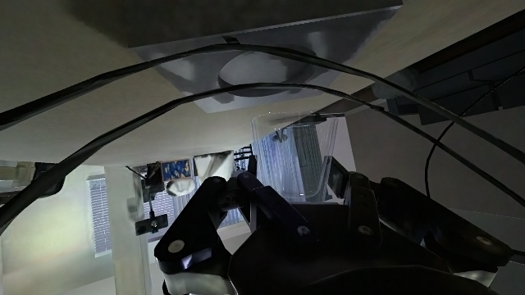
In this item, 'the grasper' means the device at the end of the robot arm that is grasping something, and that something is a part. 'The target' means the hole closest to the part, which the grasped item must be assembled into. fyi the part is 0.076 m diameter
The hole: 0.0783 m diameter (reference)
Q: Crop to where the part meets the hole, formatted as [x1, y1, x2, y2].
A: [140, 0, 410, 270]
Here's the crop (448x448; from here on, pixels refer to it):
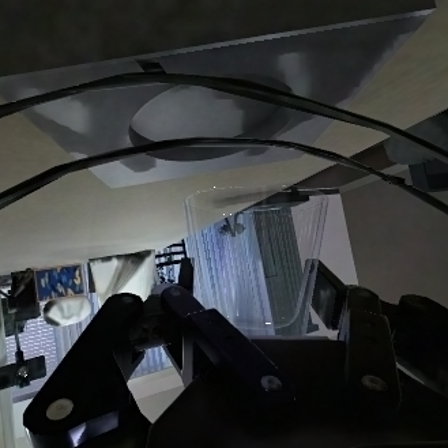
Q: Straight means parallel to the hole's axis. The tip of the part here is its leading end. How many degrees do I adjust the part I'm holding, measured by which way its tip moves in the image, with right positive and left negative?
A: -11°
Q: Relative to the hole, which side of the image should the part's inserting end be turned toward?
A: Left
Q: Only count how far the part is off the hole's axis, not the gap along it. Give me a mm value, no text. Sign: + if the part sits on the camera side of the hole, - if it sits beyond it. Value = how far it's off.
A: -24.0
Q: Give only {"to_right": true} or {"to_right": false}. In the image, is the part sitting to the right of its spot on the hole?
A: {"to_right": true}
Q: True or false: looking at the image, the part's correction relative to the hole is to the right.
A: False
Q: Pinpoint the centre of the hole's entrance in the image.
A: (212, 129)
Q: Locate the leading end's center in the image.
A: (252, 202)
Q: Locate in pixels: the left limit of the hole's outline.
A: (135, 147)
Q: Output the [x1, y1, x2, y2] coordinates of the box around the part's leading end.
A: [183, 182, 328, 215]
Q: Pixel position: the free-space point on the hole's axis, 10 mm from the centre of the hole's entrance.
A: (215, 149)
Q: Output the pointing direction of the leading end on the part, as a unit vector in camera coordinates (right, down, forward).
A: [0.02, -1.00, 0.07]
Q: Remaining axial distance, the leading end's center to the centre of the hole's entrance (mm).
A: 34.3 mm
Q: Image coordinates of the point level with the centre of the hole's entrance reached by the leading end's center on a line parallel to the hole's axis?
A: (241, 142)
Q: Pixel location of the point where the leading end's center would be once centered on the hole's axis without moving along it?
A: (224, 198)
